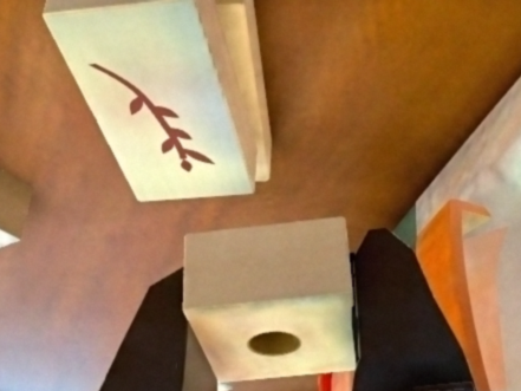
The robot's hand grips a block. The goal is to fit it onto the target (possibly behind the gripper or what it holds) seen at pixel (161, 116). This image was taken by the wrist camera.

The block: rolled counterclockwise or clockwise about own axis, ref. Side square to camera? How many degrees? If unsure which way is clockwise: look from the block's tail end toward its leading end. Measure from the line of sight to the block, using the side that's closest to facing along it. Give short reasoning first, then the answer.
Across its leading end, its midline runs from (202, 276) to (350, 261)
Square to the camera, that would run from (200, 272) to (350, 265)
So it's rolled about 7° counterclockwise
Final answer: 7° counterclockwise

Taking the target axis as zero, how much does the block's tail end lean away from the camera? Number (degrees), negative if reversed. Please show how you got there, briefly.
If it were straight, the block would be seen about 58° from end-on
It's seen about 58° from end-on
Its tail end leans 58 - 58 = 0°
Final answer: 0

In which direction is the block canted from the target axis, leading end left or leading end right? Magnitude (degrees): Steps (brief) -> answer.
Leading end at (275, 268)
10 mm back along its center line: (277, 314)
If it were straight, that would be at (273, 314)
The difference has a component of 3.8 px right
At about 5.35 px/mm, that's 3.8 / 5.35 = 0.7 mm
Its tail end leans asin(0.7 / 10) = 4° that way, so its leading end points left
Final answer: 4° left

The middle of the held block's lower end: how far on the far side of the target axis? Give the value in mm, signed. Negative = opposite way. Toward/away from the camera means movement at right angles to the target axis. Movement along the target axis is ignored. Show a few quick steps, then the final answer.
Leading end at (275, 268), target at (161, 116)
Gap along the axis ≈ 41.5 mm
Pushed straight on, it lands at (282, 107)
Its miss has a component of 22.2 px towards the camera
Scale that way ≈ 3.11 px/mm
Offset = 22.2 / 3.11 = 7.1 mm
Final answer: -7.1

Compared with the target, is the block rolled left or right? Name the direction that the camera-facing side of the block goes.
Right

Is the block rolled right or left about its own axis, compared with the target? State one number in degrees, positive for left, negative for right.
-2

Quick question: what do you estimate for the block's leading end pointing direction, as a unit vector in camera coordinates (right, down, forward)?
[-0.04, -0.85, 0.52]
